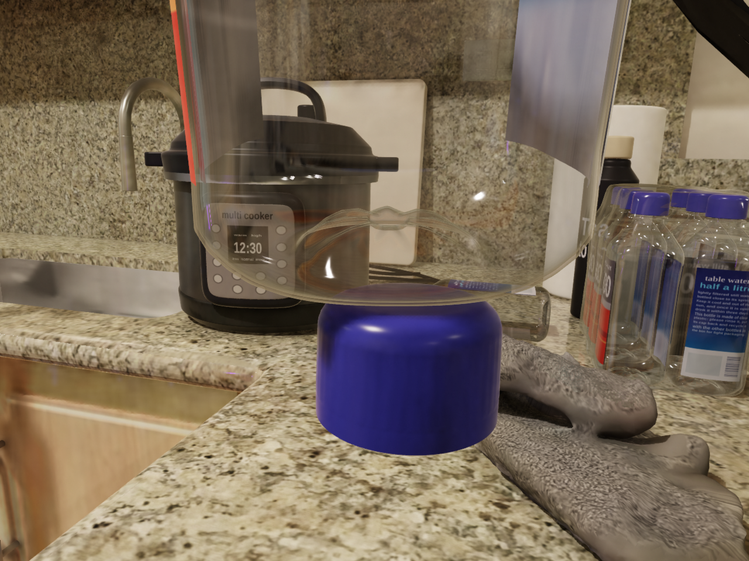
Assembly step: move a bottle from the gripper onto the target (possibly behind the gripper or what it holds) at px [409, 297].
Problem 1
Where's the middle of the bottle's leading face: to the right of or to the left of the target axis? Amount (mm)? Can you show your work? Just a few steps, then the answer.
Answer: Bottom at (388, 254), target at (409, 297)
Gap along the axis ≈ 5.0 mm
Pushed straight on, it lands at (387, 280)
Its miss has a component of 22.8 px to the left
Scale that way ≈ 5.62 px/mm
Offset = 22.8 / 5.62 = 4.1 mm
Answer: left, 4.1 mm
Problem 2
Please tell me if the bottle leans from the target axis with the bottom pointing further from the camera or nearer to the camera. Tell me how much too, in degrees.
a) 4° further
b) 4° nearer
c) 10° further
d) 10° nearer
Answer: c
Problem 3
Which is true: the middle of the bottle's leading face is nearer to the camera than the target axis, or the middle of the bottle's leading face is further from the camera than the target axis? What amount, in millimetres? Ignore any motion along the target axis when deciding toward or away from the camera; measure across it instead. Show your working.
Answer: Bottom at (388, 254), target at (409, 297)
Gap along the axis ≈ 5.0 mm
Pushed straight on, it lands at (387, 280)
Its miss has a component of 16.6 px further from the camera
Scale that way ≈ 1.3 px/mm
Offset = 16.6 / 1.3 = 12.8 mm
Answer: further, 12.8 mm
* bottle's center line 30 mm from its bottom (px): (392, 84)
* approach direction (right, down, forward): [-0.02, 0.98, 0.22]
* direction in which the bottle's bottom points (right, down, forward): [-0.01, 0.92, 0.39]
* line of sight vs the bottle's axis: 70°
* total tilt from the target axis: 10°
